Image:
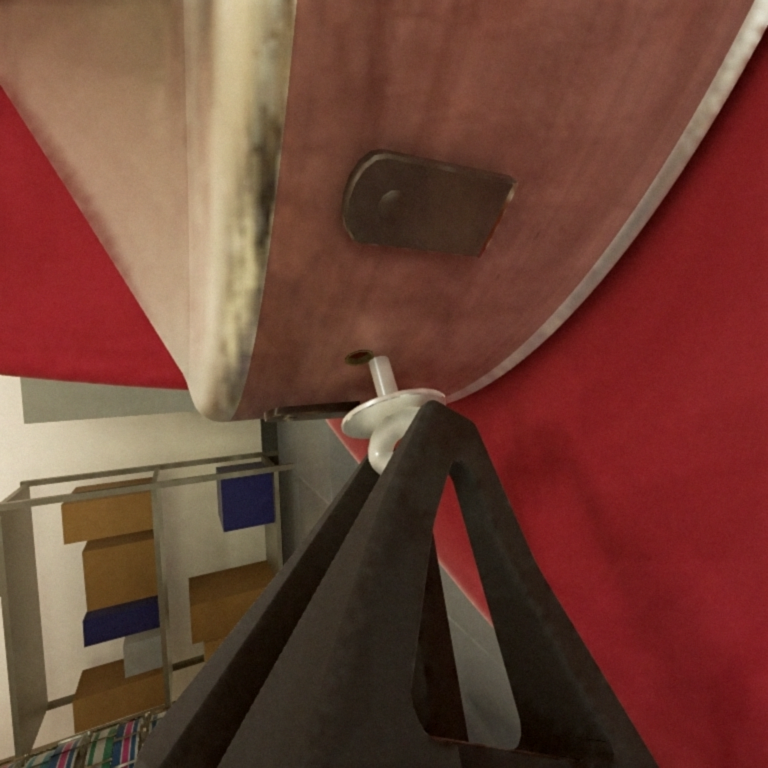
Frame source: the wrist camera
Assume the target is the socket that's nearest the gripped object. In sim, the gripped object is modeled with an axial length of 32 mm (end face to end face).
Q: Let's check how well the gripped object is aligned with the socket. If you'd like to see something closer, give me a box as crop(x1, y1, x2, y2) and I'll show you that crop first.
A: crop(290, 320, 430, 460)
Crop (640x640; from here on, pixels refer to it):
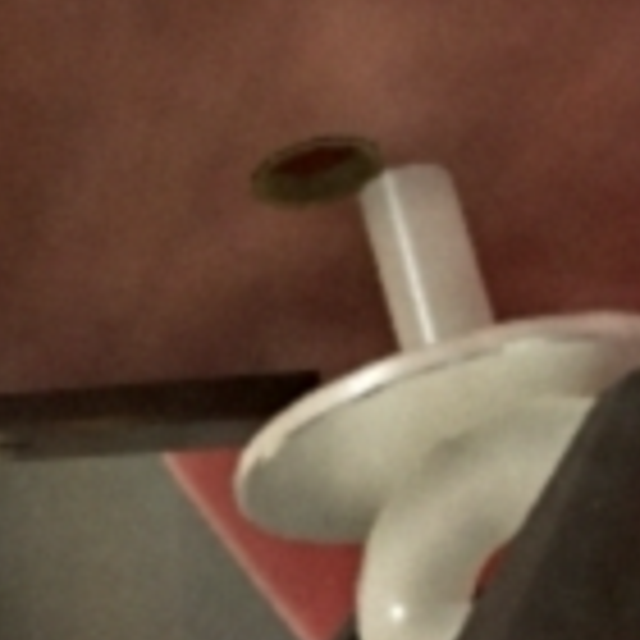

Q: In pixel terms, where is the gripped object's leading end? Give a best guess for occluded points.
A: [405, 189]

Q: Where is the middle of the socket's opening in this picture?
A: [318, 176]

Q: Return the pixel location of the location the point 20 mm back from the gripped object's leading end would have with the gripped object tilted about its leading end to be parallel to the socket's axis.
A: [494, 507]

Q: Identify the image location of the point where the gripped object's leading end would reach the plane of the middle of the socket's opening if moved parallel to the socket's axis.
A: [399, 167]

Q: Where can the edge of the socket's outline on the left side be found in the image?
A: [265, 191]

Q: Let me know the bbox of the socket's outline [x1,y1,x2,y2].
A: [264, 149, 371, 203]

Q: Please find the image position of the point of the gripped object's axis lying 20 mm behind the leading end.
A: [497, 505]

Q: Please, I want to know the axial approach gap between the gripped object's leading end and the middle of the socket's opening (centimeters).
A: 0.15 cm

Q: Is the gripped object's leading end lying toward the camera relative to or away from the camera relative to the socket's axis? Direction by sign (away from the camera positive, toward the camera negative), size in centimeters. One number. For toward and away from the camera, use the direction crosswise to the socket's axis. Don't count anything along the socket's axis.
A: 0.15

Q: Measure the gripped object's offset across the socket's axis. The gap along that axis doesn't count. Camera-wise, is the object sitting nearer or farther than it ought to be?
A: farther

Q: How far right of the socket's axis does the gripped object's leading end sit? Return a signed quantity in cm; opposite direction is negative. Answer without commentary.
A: 0.47

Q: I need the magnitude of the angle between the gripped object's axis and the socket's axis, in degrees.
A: 1°
